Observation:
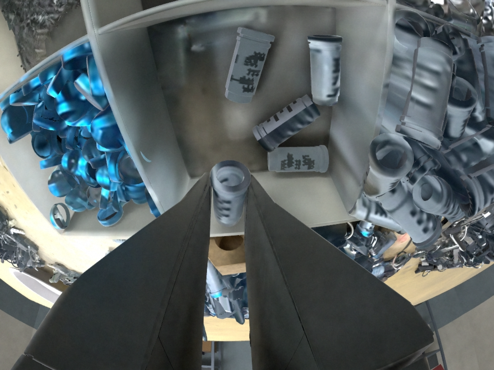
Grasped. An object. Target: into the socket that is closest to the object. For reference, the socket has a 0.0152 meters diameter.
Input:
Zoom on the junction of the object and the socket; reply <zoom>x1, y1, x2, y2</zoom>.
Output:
<zoom>160, 160, 290, 290</zoom>
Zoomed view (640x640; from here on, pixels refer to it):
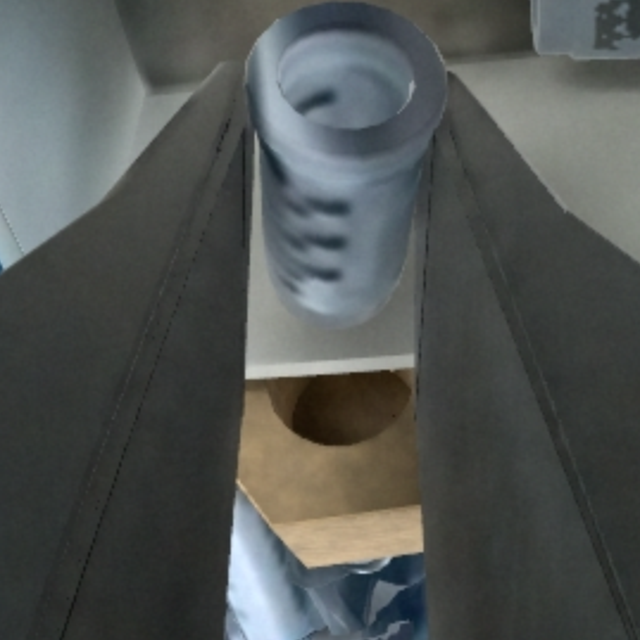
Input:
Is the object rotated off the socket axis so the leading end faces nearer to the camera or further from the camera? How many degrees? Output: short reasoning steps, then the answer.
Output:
Leading end at [333, 276]
30 mm back along its center line: [346, 72]
If it were straight, that would be at [288, 100]
The difference has a component of 14.8 px further from the camera
At about 11.69 px/mm, that's 14.8 / 11.69 = 1.3 mm
Its back end leans asin(1.3 / 30) = 2° that way, so its leading end points nearer to the camera
So: nearer, 2°
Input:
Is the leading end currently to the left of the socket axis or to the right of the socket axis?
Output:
right
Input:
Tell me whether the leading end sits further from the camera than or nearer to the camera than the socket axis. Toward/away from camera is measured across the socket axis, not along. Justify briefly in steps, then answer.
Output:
Leading end at [333, 276], socket at [339, 374]
Gap along the axis ≈ 11.3 mm
Pushed straight in, it lands at [345, 320]
Its miss has a component of 50.0 px further from the camera
Scale that way ≈ 9.11 px/mm
Offset = 50.0 / 9.11 = 5.5 mm
So: further
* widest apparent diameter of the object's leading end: 123 px
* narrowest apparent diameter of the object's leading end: 106 px
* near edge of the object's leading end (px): [349, 330]
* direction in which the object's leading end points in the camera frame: [-0.10, 0.60, 0.80]
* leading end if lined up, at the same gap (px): [327, 334]
